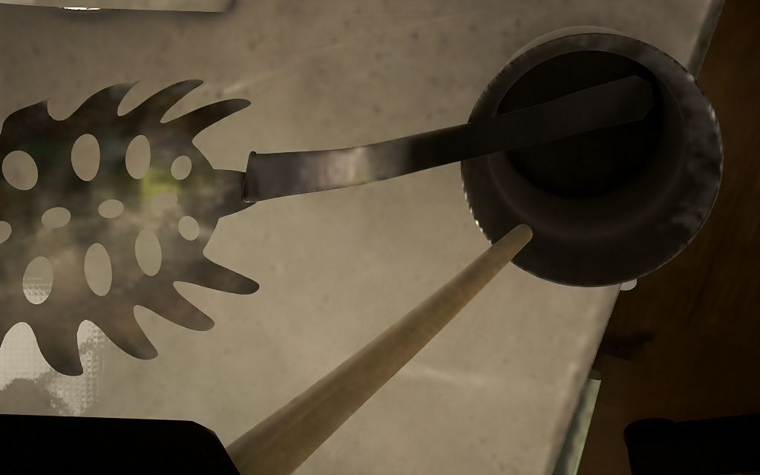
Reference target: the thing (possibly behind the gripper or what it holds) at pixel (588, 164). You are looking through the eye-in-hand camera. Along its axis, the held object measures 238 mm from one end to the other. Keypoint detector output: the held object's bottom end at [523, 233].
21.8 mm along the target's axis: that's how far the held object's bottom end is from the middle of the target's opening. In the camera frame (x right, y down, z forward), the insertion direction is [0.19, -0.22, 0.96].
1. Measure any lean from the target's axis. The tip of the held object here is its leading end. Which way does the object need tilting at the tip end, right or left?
Left

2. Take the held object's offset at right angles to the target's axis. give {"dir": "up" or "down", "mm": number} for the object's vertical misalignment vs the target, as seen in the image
{"dir": "down", "mm": 18.1}

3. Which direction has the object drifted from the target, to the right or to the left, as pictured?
It has drifted to the left.

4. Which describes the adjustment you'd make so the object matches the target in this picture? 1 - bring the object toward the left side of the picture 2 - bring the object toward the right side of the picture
2

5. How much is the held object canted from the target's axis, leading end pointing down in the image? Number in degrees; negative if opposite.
6

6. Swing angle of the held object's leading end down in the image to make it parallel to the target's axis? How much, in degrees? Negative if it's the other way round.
-6
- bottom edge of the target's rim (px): [581, 284]
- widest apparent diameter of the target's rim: 257 px
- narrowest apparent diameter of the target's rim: 246 px
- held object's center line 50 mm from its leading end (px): [495, 257]
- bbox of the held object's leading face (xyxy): [514, 223, 533, 242]
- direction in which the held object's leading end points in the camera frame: [0.29, -0.12, 0.95]
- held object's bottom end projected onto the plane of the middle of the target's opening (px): [526, 218]
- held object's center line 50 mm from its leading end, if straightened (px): [515, 277]
